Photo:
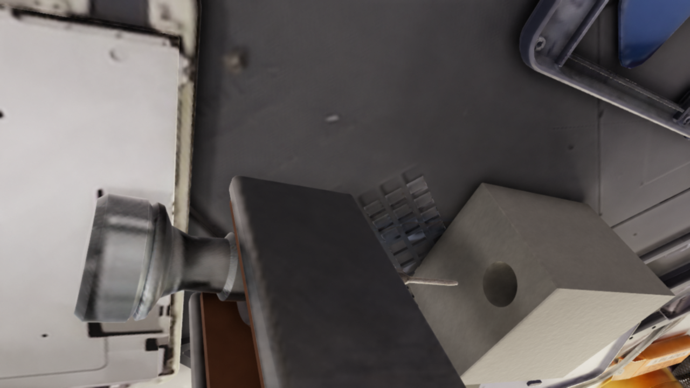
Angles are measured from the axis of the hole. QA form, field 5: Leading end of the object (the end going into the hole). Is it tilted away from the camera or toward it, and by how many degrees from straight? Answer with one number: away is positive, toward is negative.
6°
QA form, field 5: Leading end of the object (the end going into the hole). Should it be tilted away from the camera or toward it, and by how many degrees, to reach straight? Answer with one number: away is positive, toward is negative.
-6°
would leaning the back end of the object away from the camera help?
yes
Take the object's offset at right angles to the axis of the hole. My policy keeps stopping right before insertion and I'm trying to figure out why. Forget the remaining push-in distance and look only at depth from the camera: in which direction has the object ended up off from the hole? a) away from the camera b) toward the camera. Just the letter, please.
b
